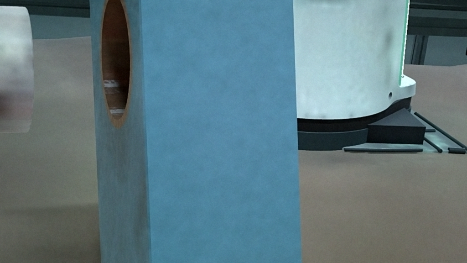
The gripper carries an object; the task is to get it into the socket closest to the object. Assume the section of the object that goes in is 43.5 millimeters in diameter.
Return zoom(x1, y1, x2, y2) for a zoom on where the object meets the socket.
zoom(0, 0, 240, 240)
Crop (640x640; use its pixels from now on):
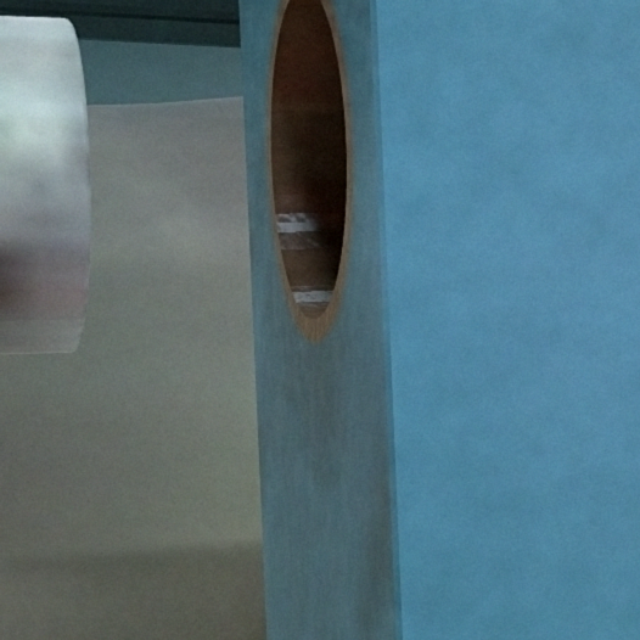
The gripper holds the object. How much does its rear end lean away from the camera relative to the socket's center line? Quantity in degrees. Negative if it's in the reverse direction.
0
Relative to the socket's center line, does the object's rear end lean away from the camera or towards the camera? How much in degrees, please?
0 deg
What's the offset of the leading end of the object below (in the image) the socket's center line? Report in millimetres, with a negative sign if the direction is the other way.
3.9
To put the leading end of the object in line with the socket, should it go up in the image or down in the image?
up
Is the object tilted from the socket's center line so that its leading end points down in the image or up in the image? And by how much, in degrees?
down, 1 deg
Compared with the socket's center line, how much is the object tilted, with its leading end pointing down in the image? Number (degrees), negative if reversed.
1
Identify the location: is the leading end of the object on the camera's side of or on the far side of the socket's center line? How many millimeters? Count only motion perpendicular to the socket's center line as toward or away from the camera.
far side, 1.6 mm
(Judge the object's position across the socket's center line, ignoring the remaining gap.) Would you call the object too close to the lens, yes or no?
No
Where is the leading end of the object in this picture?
(70, 186)
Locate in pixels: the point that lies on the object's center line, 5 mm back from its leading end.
(31, 186)
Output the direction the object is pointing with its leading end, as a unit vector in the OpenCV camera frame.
[0.93, -0.03, 0.37]
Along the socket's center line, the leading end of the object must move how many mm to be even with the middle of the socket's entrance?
31.0 mm
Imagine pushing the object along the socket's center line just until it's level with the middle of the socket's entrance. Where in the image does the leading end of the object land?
(304, 182)
